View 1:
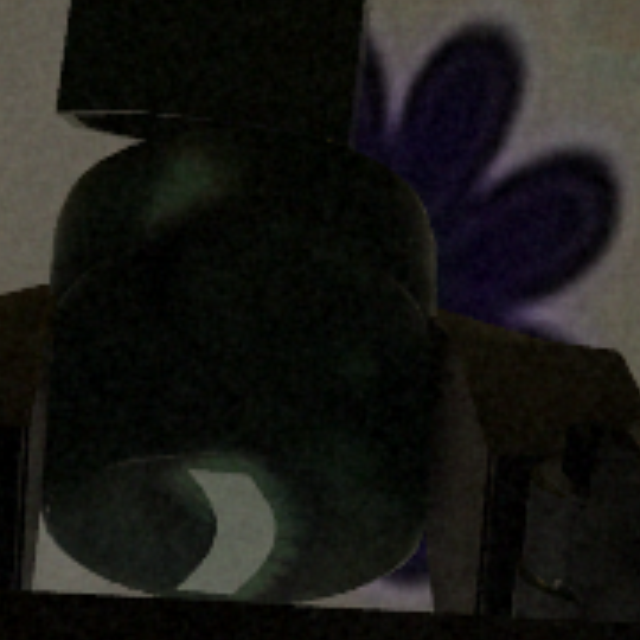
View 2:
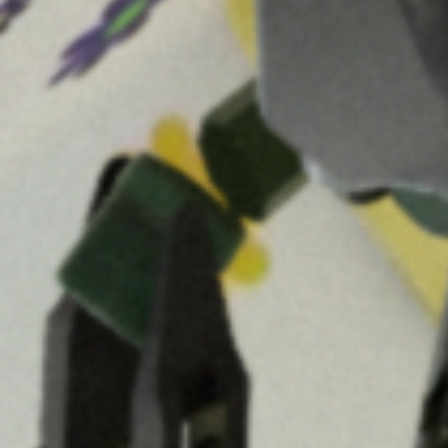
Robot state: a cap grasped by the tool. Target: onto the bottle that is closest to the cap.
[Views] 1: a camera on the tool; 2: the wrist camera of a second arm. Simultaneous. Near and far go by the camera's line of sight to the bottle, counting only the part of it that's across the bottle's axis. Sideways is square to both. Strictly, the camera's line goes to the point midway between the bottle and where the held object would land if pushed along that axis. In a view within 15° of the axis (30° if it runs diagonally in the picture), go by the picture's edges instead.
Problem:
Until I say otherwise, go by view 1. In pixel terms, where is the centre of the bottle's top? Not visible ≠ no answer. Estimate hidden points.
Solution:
(207, 135)
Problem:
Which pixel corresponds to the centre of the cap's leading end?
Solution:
(245, 218)
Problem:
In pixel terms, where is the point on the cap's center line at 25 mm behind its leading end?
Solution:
(234, 491)
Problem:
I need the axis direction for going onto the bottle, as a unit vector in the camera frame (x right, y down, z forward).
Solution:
[0.12, -0.98, 0.18]
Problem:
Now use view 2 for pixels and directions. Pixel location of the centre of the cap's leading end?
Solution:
(197, 186)
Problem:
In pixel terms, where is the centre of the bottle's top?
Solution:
(230, 170)
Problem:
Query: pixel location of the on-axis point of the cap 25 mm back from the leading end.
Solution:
(119, 303)
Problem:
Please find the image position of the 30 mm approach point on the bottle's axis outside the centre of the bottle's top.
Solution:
(113, 266)
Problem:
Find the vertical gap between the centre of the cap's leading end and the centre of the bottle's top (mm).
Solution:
6.6 mm
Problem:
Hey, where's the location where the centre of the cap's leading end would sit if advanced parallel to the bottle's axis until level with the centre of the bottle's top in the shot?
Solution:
(221, 167)
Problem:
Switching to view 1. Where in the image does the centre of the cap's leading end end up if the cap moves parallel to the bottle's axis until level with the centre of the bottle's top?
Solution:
(254, 141)
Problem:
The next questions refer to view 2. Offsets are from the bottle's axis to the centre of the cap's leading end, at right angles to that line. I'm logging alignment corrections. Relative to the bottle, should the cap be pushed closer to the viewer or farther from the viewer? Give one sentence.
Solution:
It should be pushed closer to the viewer.
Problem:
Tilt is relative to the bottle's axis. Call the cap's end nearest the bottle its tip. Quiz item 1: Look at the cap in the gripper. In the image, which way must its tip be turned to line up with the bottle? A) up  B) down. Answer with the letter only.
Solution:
B
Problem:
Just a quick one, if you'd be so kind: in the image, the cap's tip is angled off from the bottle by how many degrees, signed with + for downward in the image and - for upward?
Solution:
-20°
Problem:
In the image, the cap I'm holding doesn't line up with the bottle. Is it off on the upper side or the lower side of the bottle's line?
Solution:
upper
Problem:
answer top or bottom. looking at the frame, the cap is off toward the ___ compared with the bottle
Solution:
top
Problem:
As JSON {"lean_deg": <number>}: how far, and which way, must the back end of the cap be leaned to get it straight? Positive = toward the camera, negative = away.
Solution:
{"lean_deg": 18}
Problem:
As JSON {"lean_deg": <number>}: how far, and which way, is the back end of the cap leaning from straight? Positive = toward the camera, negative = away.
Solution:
{"lean_deg": -18}
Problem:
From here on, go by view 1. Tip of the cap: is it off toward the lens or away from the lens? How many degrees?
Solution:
Away from the lens, 26°
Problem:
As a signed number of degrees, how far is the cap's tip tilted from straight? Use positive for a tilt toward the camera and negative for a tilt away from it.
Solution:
-26°
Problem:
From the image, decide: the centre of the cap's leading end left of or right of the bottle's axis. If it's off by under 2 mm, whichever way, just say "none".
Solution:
Right
